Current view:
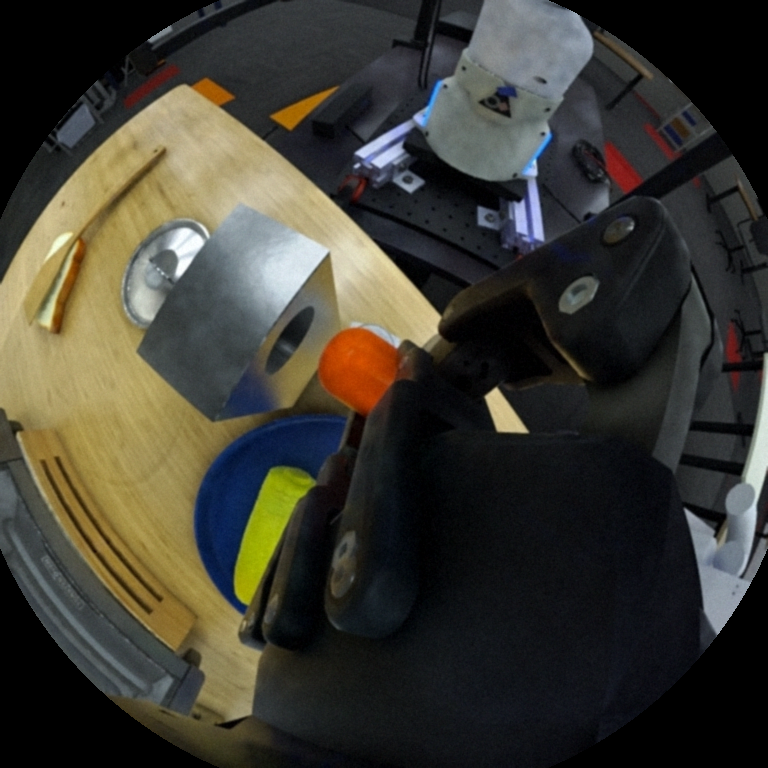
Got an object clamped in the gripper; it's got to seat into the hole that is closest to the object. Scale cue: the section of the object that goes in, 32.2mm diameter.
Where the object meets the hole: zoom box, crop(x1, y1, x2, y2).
crop(210, 230, 430, 450)
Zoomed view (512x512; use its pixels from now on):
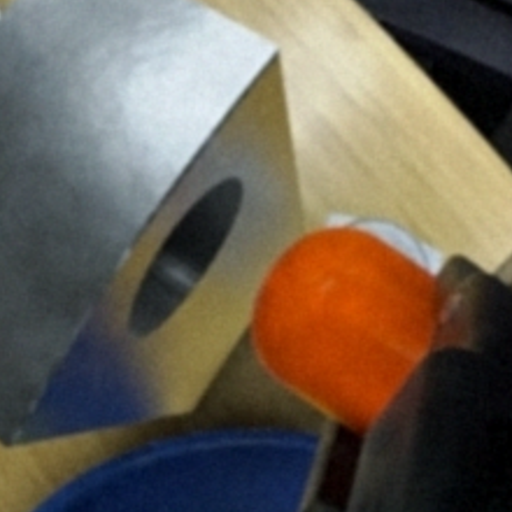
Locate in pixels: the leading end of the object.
x=271, y=270
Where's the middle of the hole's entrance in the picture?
x=187, y=258
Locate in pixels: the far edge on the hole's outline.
x=208, y=269
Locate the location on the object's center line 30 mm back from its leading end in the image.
x=405, y=361
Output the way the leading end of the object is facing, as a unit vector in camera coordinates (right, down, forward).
[-0.83, -0.56, -0.10]
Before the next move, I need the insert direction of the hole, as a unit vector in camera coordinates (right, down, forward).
[-0.83, -0.55, -0.07]
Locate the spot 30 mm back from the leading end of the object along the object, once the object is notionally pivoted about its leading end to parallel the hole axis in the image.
x=406, y=361
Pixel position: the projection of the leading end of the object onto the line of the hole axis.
x=252, y=302
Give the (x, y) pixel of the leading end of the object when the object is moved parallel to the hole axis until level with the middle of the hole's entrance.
x=205, y=226
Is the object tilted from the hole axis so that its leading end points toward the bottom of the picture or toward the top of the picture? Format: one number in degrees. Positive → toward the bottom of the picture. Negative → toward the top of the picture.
0
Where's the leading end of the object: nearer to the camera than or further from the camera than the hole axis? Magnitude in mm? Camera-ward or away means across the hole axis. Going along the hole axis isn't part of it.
Nearer, 2.1 mm
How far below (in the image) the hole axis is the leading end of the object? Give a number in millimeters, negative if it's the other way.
-6.8
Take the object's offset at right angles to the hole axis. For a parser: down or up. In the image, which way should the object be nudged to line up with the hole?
down
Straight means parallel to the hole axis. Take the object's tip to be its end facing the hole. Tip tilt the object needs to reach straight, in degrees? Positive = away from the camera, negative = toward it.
+2°
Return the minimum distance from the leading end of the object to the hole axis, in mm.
7.1 mm
